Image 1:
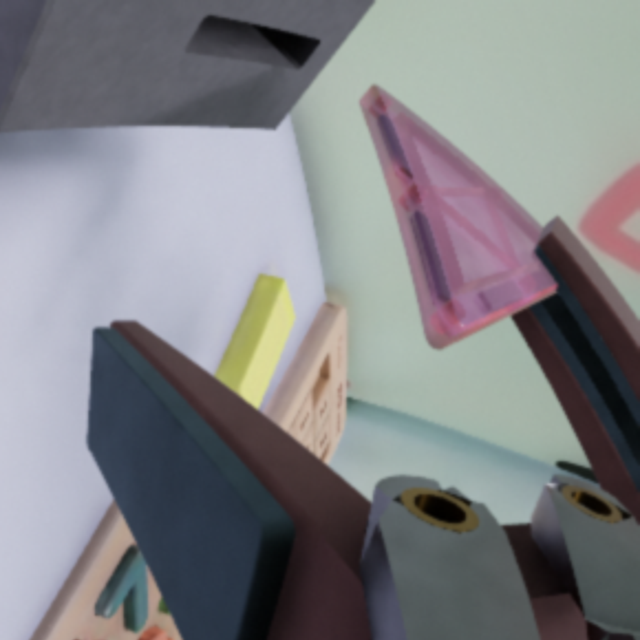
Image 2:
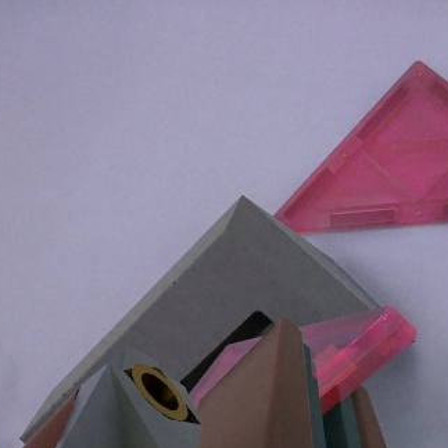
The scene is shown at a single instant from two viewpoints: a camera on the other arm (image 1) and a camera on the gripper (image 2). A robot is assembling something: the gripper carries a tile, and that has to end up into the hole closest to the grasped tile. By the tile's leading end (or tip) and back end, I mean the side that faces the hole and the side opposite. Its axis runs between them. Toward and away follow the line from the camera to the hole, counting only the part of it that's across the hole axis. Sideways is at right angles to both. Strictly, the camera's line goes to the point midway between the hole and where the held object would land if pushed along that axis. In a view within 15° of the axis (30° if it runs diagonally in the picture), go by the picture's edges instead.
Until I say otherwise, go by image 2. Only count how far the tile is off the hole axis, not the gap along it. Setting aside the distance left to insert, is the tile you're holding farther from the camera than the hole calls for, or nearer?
Nearer
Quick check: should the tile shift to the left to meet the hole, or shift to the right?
It should shift to the left.
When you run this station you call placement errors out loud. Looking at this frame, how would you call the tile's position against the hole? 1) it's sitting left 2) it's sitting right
2
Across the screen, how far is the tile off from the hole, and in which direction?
2.9 mm to the right
